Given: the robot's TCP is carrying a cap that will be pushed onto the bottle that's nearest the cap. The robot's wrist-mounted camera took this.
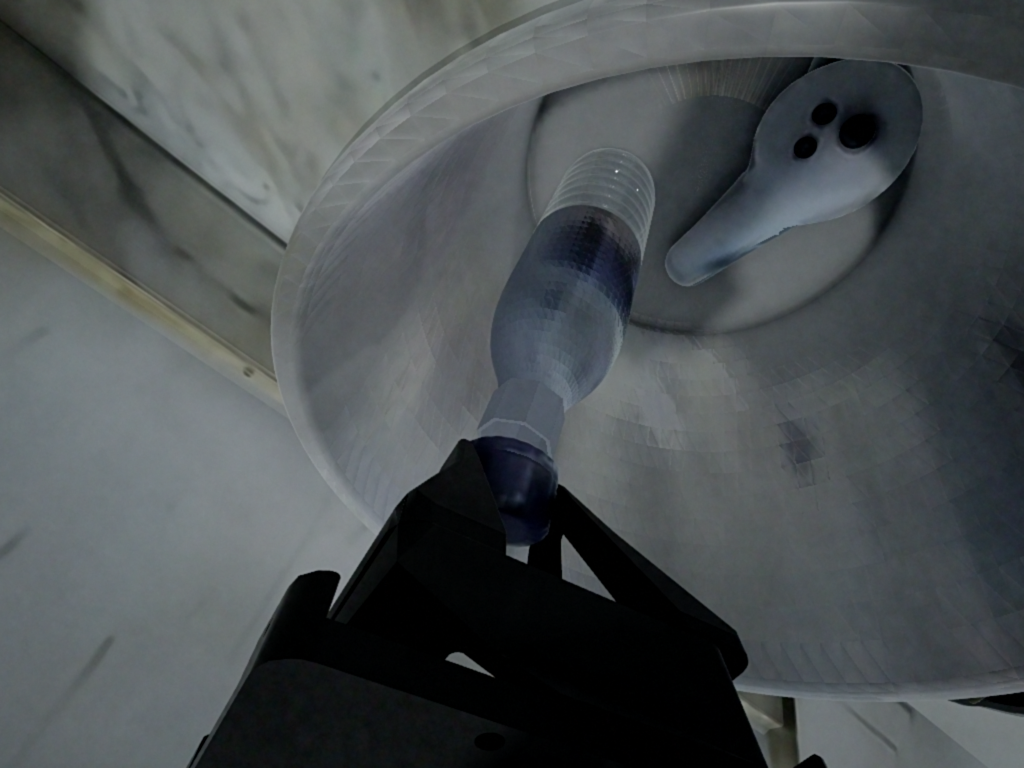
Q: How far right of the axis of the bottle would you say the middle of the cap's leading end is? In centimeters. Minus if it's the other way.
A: 0.05
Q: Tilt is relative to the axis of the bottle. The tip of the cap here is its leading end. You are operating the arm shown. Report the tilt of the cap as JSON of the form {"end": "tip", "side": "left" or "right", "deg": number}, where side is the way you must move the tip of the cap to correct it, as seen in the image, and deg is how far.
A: {"end": "tip", "side": "right", "deg": 5}
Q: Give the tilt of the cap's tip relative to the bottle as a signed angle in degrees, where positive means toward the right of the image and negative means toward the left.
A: -5°
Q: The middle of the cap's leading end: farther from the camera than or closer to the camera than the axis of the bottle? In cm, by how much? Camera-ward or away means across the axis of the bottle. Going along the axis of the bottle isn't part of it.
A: 0.55 cm closer
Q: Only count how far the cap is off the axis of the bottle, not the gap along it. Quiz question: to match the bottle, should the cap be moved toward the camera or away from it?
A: Away from it
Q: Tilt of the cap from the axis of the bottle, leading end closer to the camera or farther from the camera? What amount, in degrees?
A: 4 degrees closer
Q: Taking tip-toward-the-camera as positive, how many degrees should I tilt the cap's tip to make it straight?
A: -4 degrees
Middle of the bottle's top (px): [514, 445]
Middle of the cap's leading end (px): [510, 461]
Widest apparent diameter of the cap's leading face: 97 px
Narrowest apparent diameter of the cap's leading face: 49 px
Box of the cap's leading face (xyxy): [463, 432, 558, 486]
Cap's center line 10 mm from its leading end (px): [503, 487]
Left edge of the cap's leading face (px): [462, 447]
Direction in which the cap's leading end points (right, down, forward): [0.22, -0.75, 0.62]
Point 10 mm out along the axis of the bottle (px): [506, 467]
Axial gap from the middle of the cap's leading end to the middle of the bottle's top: 1.09 cm
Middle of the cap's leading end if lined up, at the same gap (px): [505, 469]
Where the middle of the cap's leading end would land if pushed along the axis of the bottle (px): [518, 437]
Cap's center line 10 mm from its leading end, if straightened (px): [501, 485]
